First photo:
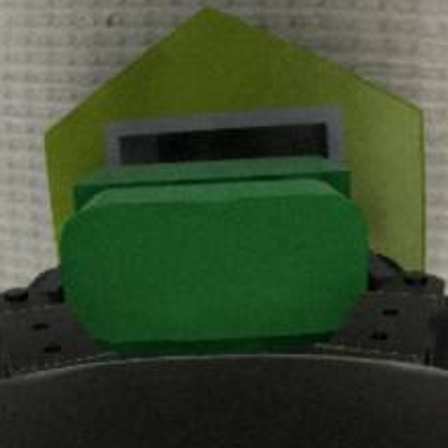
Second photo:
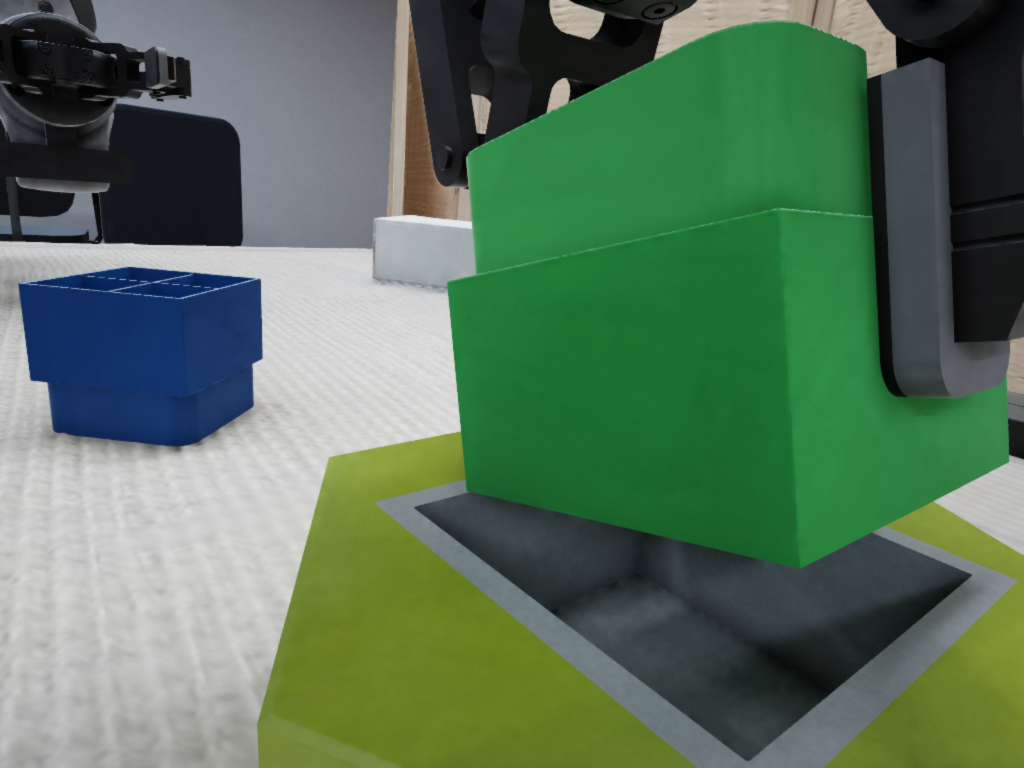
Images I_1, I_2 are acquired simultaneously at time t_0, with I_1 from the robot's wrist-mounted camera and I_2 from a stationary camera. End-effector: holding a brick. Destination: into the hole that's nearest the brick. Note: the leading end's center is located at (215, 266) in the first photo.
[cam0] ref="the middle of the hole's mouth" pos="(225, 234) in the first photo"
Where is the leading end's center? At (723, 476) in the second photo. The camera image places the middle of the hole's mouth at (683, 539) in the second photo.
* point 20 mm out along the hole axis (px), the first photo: (208, 251)
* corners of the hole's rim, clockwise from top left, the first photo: (118, 135), (326, 122), (333, 334), (138, 328)
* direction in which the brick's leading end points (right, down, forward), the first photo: [0.03, -0.16, 0.99]
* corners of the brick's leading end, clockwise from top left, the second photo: (465, 490), (689, 436), (1010, 461), (800, 569)
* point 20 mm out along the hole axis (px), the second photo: (702, 427)
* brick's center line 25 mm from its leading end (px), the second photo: (713, 328)
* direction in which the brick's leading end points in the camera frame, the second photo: [0.08, 0.99, 0.07]
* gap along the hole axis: 10.2 mm
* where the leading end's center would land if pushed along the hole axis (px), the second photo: (713, 531)
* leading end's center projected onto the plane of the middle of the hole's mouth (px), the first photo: (223, 257)
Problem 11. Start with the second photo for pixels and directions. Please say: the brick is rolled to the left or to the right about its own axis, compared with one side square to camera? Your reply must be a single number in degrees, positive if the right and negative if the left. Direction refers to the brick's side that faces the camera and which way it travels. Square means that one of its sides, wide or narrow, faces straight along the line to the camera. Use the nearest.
-36
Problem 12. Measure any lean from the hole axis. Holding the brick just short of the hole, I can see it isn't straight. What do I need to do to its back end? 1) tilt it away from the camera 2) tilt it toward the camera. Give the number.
2
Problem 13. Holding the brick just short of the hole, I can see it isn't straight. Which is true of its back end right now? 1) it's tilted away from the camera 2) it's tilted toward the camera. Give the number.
1
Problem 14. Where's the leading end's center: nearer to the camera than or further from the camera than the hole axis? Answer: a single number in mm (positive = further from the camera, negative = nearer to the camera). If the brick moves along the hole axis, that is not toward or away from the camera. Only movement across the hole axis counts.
5.6
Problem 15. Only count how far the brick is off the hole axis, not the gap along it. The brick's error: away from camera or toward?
Away from the camera.
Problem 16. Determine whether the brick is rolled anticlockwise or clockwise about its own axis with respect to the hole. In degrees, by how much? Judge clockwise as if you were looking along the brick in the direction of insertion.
1° clockwise
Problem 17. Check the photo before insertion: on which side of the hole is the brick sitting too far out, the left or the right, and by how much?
The right, 4.5 mm
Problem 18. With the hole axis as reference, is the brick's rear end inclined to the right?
no
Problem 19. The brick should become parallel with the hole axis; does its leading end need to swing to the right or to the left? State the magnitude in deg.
13° left
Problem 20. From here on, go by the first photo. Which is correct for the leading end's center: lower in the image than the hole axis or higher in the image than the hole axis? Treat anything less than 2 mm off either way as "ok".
lower
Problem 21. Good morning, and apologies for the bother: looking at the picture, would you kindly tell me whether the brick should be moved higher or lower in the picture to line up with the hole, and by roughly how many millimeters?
Higher, by 7.2 mm
